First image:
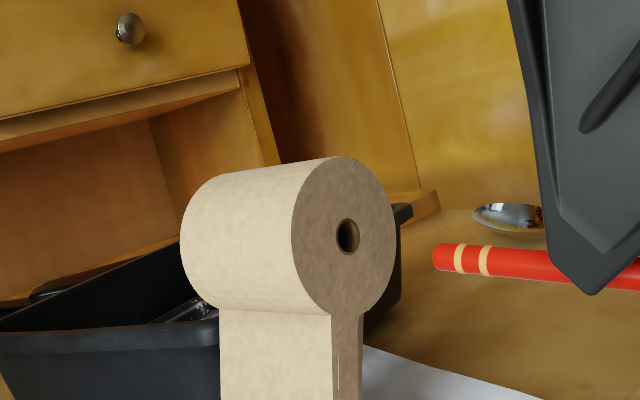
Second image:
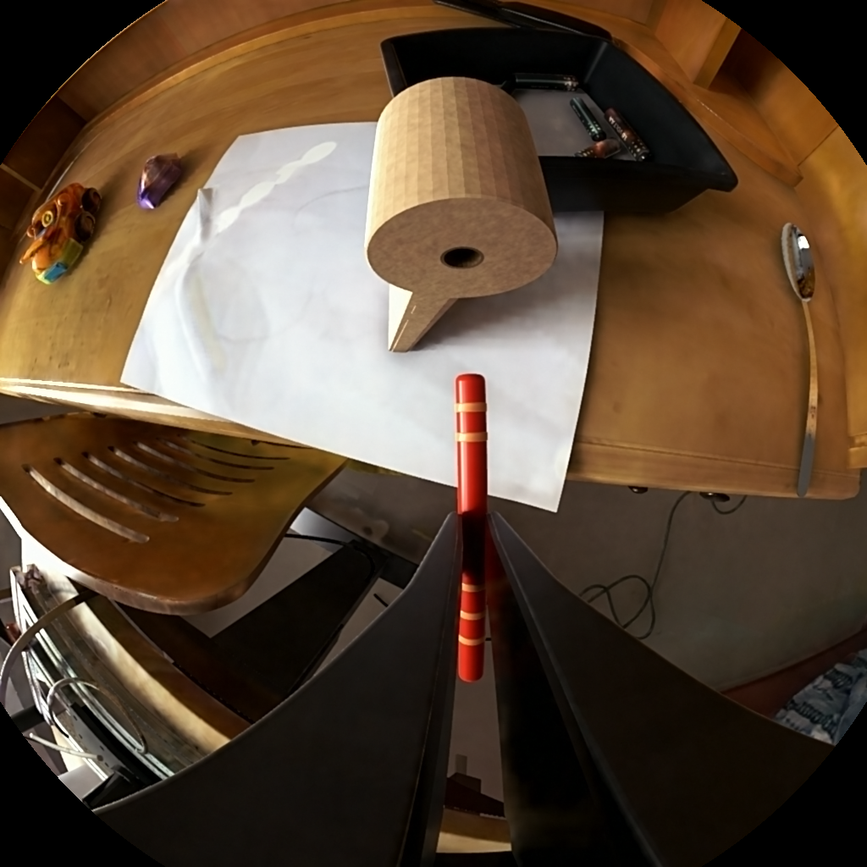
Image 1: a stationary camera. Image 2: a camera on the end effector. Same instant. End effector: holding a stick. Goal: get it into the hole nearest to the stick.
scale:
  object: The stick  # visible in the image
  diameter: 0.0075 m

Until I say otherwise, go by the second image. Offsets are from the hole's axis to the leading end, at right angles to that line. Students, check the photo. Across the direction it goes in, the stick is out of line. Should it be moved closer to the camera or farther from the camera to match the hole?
Closer
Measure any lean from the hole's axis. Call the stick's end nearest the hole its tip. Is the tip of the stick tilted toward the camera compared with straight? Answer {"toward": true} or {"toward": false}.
{"toward": true}
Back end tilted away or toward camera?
away
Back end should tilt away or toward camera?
toward
